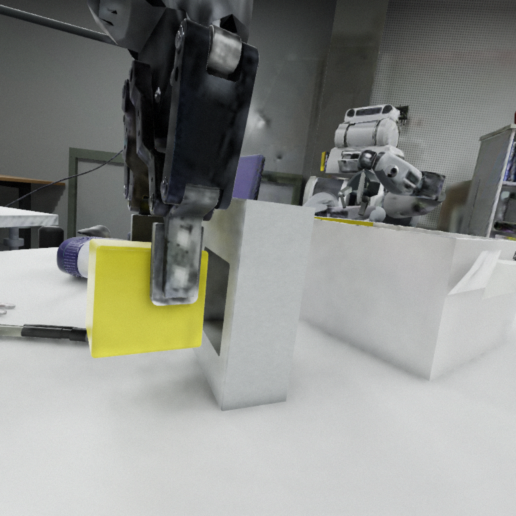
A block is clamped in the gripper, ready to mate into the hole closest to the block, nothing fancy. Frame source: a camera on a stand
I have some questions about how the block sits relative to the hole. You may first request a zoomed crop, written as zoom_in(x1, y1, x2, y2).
zoom_in(40, 190, 250, 400)
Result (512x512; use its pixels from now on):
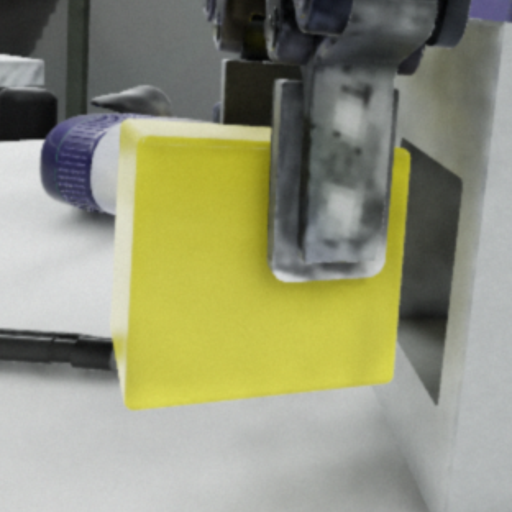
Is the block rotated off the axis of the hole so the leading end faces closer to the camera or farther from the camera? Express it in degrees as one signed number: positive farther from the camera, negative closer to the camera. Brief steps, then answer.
If it were straight, the block would be seen about 77° from end-on
It's seen about 71° from end-on
Its back end leans 77 - 71 = 6° closer to the camera, so its leading end points farther from the camera
Answer: 6
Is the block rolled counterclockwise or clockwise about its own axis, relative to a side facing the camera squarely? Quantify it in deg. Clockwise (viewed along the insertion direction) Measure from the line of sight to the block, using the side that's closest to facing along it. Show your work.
Across its leading end, its midline runs from (357, 348) to (372, 139)
Square to the camera, that would run from (364, 352) to (365, 139)
So it's rolled about 12° clockwise
Answer: Clockwise, 12°
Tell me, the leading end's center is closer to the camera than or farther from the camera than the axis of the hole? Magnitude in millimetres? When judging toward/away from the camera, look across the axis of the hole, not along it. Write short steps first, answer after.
Leading end at (364, 245), hole at (417, 259)
Gap along the axis ≈ 12.9 mm
Pushed straight in, it lands at (419, 245)
Its miss has a component of 1.4 px closer to the camera
Scale that way ≈ 1.19 px/mm
Offset = 1.4 / 1.19 = 1.2 mm
Answer: Closer, 1.2 mm
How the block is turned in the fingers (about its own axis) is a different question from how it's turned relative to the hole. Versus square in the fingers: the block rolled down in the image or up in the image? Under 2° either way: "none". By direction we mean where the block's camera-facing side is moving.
Up
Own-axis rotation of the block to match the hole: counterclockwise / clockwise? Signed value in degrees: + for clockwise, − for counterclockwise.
6
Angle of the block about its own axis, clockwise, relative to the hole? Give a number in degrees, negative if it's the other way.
-6
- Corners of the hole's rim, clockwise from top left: (401, 136), (463, 180), (437, 409), (383, 318)
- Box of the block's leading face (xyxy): [326, 131, 414, 385]
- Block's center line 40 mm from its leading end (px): (175, 247)
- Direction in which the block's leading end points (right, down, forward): [0.86, 0.04, 0.51]
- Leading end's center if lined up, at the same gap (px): (363, 259)
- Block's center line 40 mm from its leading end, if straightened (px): (174, 244)
